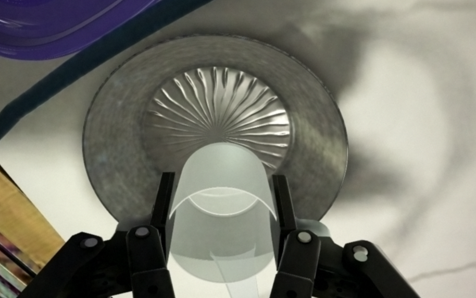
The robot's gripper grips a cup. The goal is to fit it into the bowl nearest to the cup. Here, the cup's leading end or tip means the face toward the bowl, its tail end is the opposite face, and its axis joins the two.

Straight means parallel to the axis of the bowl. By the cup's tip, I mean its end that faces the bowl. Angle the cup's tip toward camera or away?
toward
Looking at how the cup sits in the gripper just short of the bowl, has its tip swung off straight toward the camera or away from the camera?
Its tip has swung 7° away from the camera.
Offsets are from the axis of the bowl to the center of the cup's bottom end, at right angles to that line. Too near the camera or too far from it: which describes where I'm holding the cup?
Too far from it.
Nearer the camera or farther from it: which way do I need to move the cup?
Nearer the camera.
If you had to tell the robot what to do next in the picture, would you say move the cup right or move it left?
I'd say move it left.
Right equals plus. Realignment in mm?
-6.0 mm
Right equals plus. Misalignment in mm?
6.0 mm
